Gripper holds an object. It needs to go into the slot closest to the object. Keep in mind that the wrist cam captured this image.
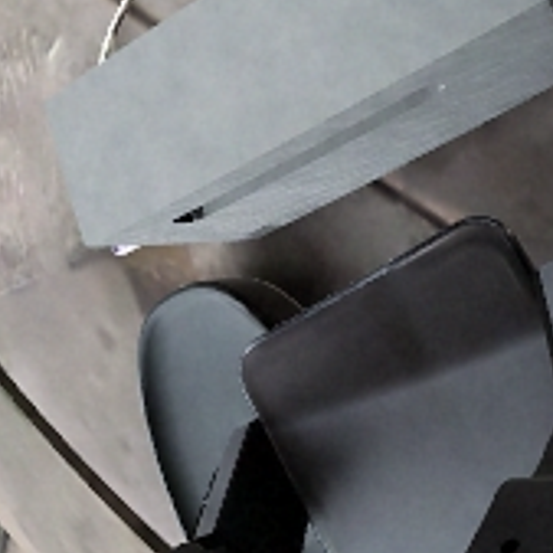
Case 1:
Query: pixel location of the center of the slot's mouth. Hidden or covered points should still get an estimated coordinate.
(301, 160)
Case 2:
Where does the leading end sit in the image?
(353, 284)
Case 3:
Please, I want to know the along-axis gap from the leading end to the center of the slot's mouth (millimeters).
31.7 mm
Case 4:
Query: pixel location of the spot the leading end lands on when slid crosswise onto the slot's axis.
(355, 285)
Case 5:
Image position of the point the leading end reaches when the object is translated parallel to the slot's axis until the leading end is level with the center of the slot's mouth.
(297, 153)
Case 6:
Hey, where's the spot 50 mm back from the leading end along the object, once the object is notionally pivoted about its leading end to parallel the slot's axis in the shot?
(451, 489)
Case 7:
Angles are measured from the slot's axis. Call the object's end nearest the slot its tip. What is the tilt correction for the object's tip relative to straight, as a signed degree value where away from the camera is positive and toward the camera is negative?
-6.7°
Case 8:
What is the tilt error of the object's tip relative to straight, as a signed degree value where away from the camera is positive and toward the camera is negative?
+6.7°
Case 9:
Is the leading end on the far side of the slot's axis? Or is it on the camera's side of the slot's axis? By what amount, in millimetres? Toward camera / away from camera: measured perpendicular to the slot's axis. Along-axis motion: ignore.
Unclear from this view: somewhere between 18.0 mm to the camera's side and 4.0 mm to the camera's side. A closer look or another angle would help.
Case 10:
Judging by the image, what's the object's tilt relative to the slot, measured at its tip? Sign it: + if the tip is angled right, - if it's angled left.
-3.0°
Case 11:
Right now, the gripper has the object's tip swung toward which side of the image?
Left
